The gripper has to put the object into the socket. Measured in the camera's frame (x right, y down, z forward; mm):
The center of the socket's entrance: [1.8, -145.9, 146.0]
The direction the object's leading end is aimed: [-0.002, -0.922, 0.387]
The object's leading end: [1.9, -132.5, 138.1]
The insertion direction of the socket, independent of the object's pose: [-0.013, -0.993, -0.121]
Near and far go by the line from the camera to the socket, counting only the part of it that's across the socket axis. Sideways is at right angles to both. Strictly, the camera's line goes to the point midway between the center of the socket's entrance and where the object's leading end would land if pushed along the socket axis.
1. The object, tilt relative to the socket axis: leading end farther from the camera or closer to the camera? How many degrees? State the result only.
Farther, 30°

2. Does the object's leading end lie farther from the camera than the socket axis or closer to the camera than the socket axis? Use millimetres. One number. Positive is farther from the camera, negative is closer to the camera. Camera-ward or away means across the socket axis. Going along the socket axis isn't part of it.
-9.5

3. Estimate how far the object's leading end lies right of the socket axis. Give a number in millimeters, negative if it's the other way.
0.2
